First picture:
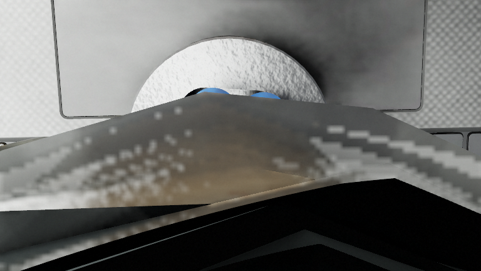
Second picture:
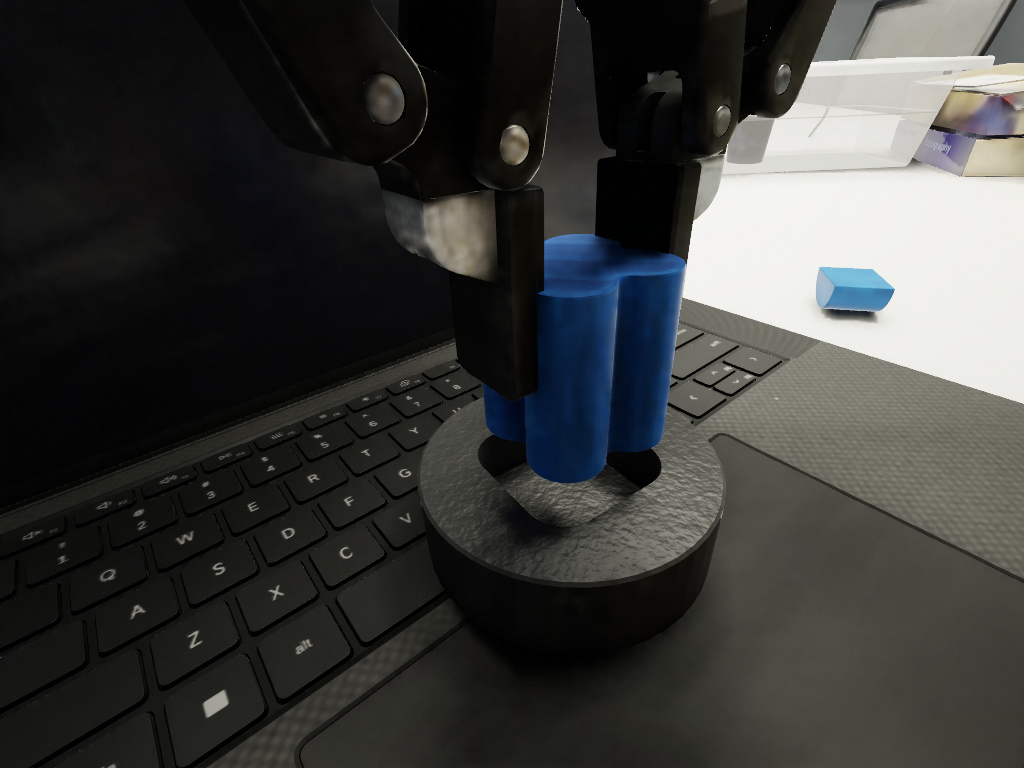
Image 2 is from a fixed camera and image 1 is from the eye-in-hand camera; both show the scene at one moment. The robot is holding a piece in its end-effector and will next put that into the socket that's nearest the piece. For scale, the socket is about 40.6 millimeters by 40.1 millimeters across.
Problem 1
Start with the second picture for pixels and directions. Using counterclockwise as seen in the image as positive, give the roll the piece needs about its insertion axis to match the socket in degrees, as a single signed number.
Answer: 1.6
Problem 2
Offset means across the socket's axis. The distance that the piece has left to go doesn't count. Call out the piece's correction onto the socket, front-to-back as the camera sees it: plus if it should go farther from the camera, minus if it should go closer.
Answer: +4.1 mm
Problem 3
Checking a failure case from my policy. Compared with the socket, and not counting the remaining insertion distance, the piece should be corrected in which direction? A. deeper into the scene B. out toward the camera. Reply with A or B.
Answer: A
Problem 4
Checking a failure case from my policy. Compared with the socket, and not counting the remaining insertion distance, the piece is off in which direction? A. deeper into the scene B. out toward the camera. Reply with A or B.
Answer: B
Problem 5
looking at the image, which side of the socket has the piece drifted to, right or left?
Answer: right
